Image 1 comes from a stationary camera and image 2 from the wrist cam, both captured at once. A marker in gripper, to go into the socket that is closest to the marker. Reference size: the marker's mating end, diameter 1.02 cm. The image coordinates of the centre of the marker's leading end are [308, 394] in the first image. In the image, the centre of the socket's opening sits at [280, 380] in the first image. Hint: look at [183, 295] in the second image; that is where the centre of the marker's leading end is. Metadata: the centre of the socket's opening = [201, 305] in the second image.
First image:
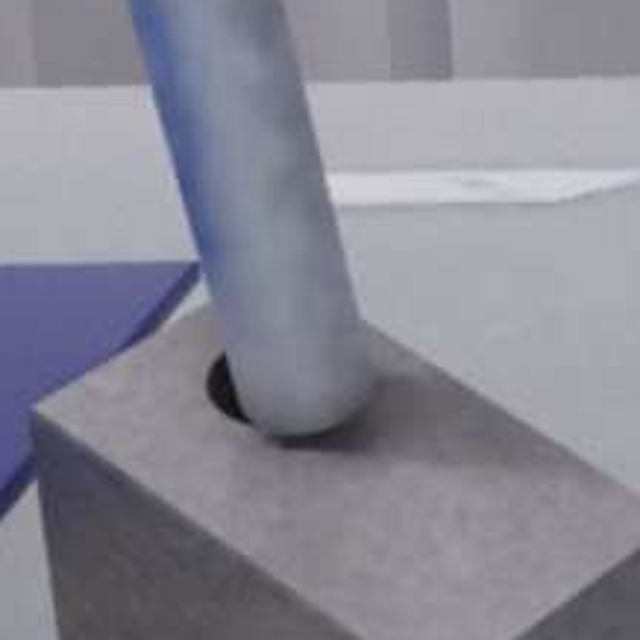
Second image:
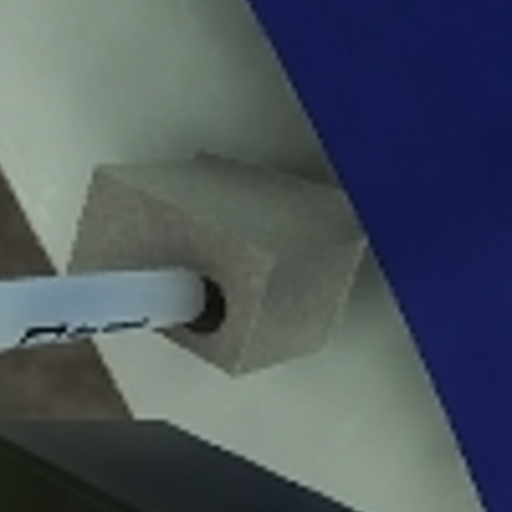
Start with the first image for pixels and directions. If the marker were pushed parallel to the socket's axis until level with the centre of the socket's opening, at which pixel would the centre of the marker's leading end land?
[308, 406]
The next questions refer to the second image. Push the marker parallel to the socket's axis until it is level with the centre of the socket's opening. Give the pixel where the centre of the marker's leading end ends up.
[187, 294]
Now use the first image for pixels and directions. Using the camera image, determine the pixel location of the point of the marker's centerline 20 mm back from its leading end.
[254, 187]
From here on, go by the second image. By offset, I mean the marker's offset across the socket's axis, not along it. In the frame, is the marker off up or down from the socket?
up
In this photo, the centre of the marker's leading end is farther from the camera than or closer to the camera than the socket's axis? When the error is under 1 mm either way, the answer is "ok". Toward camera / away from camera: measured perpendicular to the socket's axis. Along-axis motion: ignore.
Farther
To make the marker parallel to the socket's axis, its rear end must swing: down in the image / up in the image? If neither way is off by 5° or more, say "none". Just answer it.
none
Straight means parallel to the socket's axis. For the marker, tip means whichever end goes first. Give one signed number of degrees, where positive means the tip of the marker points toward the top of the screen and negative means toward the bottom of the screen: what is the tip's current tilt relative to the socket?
-2
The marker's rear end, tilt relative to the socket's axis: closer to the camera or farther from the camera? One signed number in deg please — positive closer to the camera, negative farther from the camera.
8
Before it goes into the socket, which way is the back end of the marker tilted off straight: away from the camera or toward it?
The back end is tilted 8° toward the camera.
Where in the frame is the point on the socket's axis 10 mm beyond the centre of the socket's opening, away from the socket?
[171, 312]
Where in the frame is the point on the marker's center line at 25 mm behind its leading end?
[117, 302]
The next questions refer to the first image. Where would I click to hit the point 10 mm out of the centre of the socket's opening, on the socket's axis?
[273, 277]
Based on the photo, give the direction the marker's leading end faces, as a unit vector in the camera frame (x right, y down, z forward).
[0.11, 0.74, 0.66]
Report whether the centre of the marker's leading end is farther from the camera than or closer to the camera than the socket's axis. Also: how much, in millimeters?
3 mm closer
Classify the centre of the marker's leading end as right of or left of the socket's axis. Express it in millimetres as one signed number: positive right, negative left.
2
